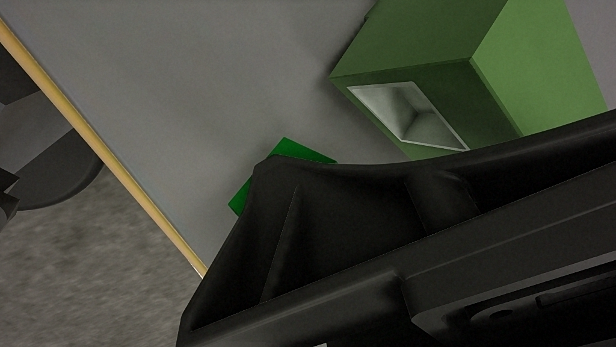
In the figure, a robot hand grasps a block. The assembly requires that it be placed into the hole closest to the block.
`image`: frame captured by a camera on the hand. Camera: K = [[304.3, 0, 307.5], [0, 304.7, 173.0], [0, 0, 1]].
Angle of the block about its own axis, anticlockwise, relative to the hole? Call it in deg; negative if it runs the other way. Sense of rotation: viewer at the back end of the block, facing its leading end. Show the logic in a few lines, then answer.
Across its leading end, its midline runs from (307, 146) to (351, 195)
Matched to the hole, that would run from (301, 144) to (356, 198)
So it's rolled about 13° clockwise
=> -13
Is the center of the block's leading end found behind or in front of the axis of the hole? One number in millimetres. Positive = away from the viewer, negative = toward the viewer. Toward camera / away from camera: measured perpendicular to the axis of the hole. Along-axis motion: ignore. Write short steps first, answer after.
Leading end at (331, 173), hole at (405, 118)
Gap along the axis ≈ 37.0 mm
Pushed straight in, it lands at (375, 105)
Its miss has a component of 4.9 px away from the viewer
Scale that way ≈ 0.88 px/mm
Offset = 4.9 / 0.88 = 5.6 mm
=> +5.6
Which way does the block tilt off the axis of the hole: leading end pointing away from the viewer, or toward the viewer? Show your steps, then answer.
If it were straight, the block would be seen about 83° from end-on
It's seen about 80° from end-on
Its back end leans 83 - 80 = 3° toward the viewer, so its leading end points away from the viewer
=> away
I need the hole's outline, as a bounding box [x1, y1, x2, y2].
[351, 85, 466, 149]
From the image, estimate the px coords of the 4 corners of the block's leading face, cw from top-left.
(283, 135), (336, 160), (379, 211), (327, 182)
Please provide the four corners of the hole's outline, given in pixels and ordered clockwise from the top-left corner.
(351, 89), (412, 85), (466, 149), (401, 139)
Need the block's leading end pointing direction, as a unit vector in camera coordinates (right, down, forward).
[0.62, -0.77, 0.13]
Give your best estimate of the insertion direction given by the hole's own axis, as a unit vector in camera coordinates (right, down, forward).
[0.55, -0.83, 0.07]
